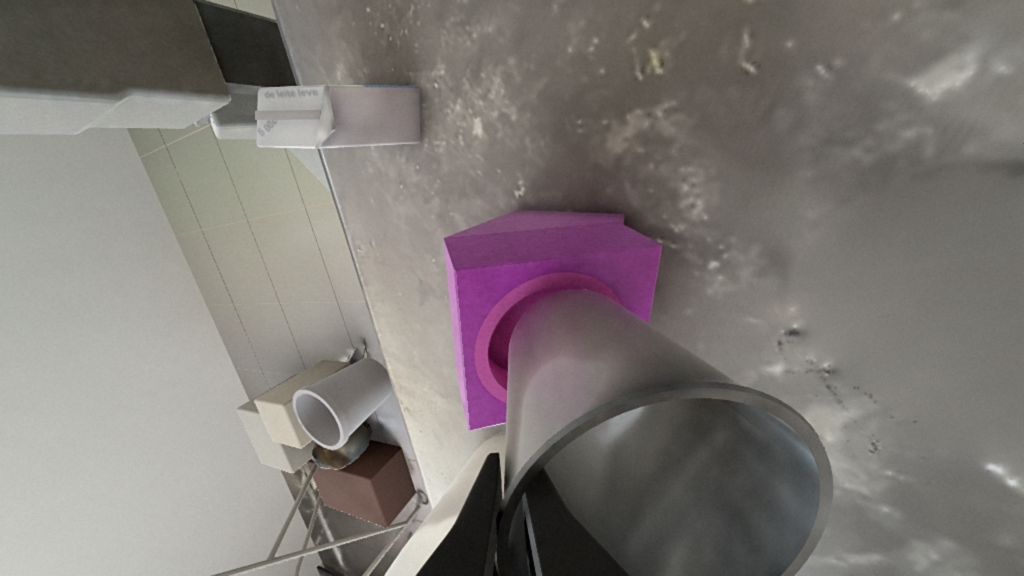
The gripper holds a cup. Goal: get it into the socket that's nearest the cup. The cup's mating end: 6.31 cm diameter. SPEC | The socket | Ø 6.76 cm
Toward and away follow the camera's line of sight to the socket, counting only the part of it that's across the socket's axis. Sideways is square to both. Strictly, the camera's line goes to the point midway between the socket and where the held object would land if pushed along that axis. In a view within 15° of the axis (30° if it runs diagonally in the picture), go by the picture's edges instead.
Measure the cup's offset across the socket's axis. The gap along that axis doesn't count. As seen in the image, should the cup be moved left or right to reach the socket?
Left
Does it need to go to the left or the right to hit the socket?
left
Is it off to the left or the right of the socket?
right
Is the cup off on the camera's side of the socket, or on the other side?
the camera's side
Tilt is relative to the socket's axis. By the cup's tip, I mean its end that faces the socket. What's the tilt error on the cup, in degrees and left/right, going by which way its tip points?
5° right
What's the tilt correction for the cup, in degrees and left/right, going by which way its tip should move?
5° left
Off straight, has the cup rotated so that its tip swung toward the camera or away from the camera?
Away from the camera
